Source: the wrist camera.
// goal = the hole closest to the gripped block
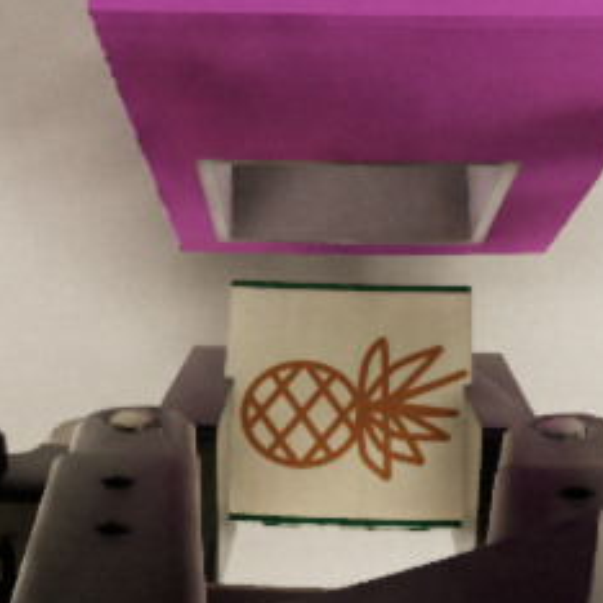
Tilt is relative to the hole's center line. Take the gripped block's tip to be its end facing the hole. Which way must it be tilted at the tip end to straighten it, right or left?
left
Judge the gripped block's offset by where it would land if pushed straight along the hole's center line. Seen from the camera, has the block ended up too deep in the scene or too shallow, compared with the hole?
Too deep
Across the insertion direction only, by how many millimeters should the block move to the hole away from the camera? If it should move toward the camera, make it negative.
-12.2 mm
